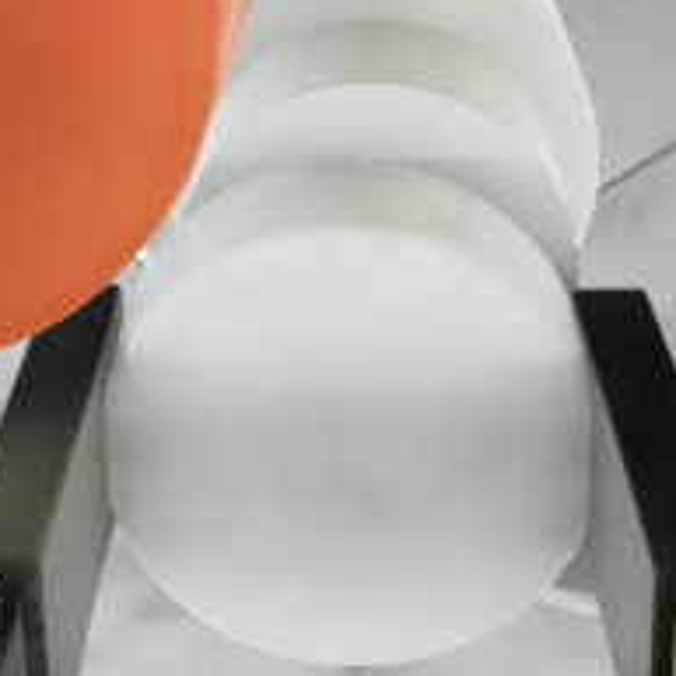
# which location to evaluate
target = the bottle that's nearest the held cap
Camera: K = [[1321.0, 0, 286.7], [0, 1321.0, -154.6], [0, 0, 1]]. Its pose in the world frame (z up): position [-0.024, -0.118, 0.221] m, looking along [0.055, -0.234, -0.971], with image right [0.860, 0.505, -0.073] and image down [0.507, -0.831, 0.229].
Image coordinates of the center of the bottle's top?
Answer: (375,271)

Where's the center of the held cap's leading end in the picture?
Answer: (348,369)

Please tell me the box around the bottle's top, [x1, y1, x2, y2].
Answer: [175, 85, 578, 445]

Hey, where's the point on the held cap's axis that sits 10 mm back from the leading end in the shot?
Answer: (348,434)

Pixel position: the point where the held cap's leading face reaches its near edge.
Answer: (354,157)

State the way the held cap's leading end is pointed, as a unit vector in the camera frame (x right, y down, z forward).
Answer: [0.04, -0.22, 0.97]

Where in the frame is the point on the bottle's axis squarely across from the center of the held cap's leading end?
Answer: (374,281)

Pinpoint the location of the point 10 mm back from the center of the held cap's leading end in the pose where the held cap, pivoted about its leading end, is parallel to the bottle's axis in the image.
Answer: (345,434)

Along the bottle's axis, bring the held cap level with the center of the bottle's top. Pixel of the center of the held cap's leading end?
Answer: (349,358)

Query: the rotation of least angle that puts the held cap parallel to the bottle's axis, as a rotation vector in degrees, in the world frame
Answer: [1, -1, 0]

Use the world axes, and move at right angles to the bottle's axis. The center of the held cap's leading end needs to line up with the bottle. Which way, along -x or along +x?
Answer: -x

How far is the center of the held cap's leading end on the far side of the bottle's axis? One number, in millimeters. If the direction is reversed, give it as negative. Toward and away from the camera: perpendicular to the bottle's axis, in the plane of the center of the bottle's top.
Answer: 10.2

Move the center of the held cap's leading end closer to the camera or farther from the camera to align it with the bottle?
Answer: closer

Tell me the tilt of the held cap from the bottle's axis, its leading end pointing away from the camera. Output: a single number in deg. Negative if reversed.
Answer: 0.4

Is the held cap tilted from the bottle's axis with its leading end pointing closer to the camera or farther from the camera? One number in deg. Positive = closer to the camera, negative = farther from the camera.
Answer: -0.4

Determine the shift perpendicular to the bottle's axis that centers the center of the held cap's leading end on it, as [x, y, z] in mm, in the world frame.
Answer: [-3.0, 10.1, 0.0]

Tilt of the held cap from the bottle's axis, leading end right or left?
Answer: left

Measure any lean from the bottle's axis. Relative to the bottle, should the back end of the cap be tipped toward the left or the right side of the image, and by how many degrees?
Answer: Toward the left side, 1.8 degrees

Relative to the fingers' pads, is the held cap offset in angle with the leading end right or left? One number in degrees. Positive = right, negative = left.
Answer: -0.2

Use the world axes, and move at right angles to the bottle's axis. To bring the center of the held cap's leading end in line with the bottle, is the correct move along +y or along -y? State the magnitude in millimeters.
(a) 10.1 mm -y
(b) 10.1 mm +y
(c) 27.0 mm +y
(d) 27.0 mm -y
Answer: b
